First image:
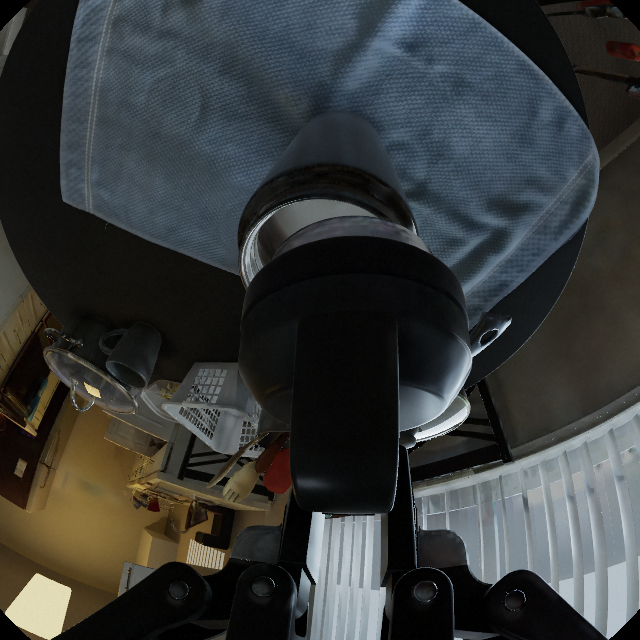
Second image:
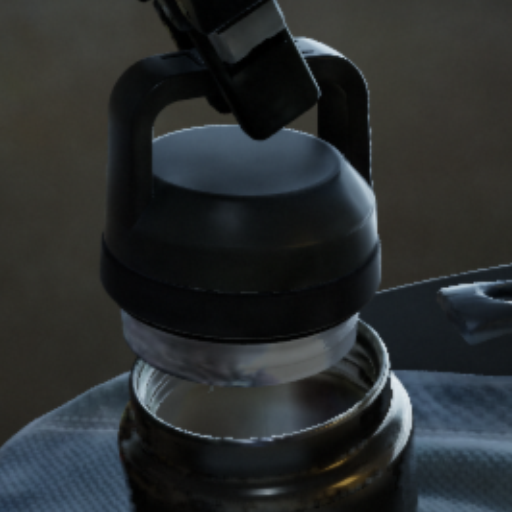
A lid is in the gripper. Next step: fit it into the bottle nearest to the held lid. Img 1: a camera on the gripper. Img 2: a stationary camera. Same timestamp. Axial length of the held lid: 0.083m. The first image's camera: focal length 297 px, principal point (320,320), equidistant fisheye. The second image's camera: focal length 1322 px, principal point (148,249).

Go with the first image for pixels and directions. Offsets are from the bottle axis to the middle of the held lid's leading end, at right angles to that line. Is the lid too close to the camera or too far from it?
Too close
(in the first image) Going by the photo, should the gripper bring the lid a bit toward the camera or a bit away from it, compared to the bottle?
A bit away from the camera, 1.3 mm.
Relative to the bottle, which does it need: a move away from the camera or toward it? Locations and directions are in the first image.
away
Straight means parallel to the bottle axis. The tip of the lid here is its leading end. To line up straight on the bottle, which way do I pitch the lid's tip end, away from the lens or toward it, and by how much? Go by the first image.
Away from the lens, 7°
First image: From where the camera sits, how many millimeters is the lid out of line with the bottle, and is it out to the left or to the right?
12.2 mm, to the right
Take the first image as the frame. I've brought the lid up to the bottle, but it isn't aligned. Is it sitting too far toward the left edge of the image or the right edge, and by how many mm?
The right edge, 12.2 mm
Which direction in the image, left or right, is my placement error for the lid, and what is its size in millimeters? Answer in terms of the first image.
Right, 12.2 mm
